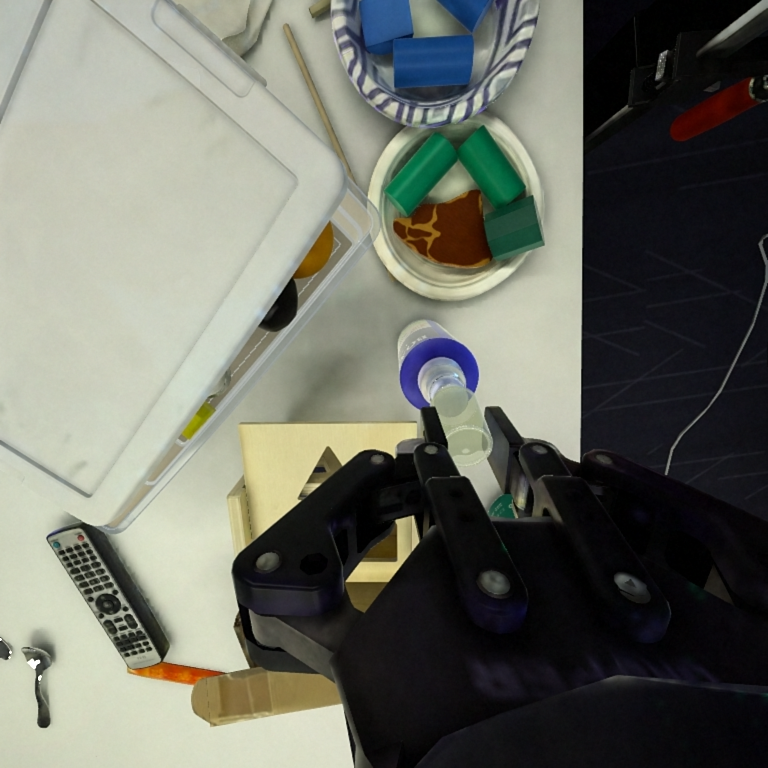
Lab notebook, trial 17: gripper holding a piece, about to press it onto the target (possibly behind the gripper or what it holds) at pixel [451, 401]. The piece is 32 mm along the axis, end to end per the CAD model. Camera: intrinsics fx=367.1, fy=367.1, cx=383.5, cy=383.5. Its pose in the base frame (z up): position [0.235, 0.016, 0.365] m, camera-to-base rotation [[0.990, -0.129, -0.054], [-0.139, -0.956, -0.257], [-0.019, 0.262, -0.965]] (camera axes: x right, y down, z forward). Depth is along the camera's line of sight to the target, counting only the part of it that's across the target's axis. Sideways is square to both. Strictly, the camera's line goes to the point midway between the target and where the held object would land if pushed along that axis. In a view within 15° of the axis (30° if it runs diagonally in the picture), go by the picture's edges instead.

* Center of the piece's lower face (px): (453, 406)

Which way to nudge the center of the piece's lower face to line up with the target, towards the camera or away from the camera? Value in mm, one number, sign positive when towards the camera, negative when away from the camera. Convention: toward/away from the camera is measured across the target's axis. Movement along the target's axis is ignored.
2.2
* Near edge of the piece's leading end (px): (443, 388)

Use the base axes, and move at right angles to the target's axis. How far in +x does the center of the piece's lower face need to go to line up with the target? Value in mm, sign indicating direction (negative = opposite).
-0.7
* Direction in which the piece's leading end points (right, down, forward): [0.00, -0.48, 0.88]
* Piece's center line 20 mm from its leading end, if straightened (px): (461, 421)

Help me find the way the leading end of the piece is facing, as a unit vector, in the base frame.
[0.02, 0.23, -0.97]
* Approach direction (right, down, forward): [0.02, -0.26, 0.96]
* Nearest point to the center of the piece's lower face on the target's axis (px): (452, 403)

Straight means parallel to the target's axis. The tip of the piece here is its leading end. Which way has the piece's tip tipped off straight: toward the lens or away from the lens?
Toward the lens, by 12°.
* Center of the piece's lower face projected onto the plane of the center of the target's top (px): (452, 404)

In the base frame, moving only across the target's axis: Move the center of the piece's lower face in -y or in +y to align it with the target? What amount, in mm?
2.1 mm +y
